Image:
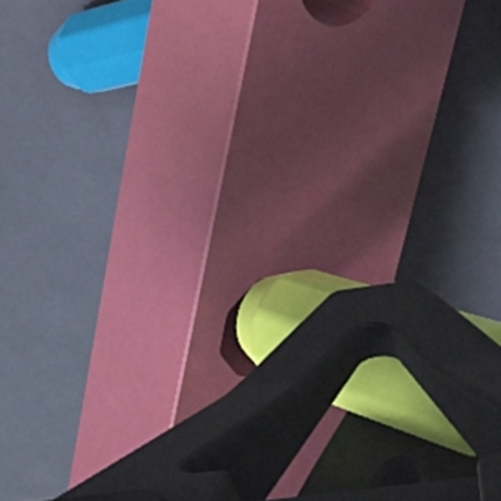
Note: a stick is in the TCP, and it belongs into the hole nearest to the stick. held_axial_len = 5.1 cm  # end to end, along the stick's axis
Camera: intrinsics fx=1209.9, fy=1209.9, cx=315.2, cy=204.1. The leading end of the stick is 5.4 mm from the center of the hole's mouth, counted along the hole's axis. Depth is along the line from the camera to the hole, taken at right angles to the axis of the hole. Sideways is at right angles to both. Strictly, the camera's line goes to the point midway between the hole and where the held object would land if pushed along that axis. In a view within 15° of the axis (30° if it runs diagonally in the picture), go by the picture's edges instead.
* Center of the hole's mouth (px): (266, 325)
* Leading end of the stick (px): (264, 316)
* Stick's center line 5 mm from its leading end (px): (286, 323)
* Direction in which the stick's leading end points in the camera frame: [-0.75, -0.18, 0.64]
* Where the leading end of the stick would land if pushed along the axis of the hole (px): (245, 302)
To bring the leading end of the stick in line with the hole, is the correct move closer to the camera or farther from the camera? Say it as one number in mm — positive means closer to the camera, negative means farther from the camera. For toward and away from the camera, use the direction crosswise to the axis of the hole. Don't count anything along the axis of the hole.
-8
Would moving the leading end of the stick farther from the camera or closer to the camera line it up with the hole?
Farther
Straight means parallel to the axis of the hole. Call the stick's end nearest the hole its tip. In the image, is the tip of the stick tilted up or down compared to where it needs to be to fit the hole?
down
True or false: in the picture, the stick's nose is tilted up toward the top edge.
False
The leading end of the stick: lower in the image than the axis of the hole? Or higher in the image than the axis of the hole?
Higher
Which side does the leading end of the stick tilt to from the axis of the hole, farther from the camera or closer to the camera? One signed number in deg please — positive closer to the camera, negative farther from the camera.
0
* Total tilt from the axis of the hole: 14 deg
